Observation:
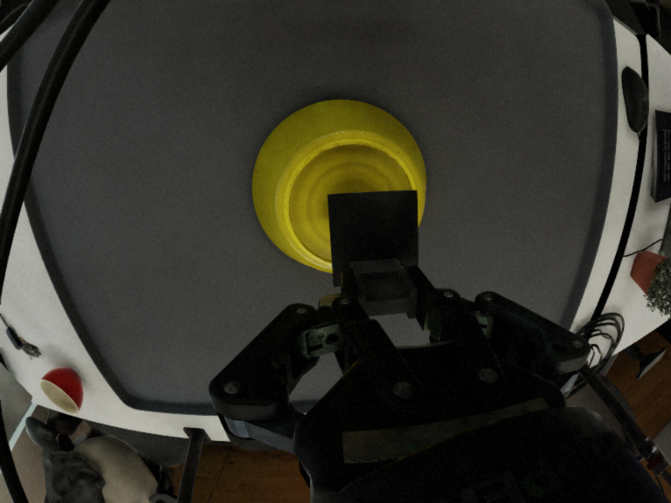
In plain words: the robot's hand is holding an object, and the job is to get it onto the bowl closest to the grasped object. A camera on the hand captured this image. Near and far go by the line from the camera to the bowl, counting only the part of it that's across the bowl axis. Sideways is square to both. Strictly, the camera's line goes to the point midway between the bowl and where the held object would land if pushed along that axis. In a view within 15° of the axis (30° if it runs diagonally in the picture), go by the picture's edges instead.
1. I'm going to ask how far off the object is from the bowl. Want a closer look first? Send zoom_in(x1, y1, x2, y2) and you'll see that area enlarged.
zoom_in(140, 70, 470, 400)
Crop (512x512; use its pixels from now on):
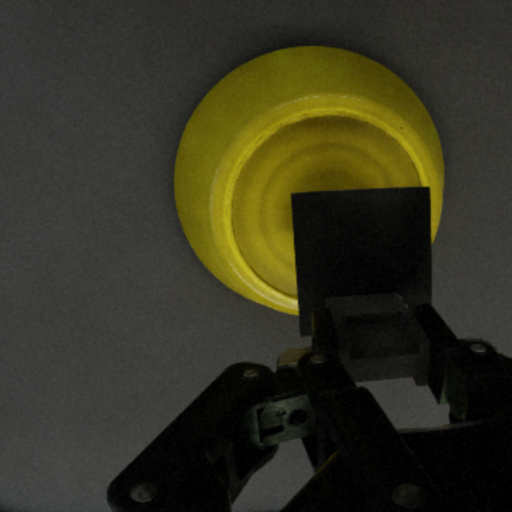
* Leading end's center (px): [363, 259]
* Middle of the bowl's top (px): [329, 213]
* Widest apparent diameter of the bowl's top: 232 px
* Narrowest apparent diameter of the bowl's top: 219 px
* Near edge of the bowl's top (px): [268, 111]
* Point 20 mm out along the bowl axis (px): [336, 225]
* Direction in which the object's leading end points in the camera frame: [-0.03, -0.31, 0.95]
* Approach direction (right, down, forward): [-0.10, -0.42, 0.90]
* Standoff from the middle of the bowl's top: 43.4 mm
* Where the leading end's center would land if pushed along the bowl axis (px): [344, 227]

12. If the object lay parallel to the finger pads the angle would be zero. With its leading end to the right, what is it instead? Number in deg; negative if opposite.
1

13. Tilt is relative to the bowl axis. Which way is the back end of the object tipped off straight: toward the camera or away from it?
The back end is tipped toward the camera.

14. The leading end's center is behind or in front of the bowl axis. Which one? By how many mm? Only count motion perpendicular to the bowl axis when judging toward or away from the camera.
Behind, 10.6 mm

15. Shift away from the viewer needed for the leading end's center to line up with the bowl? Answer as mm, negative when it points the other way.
-10.6
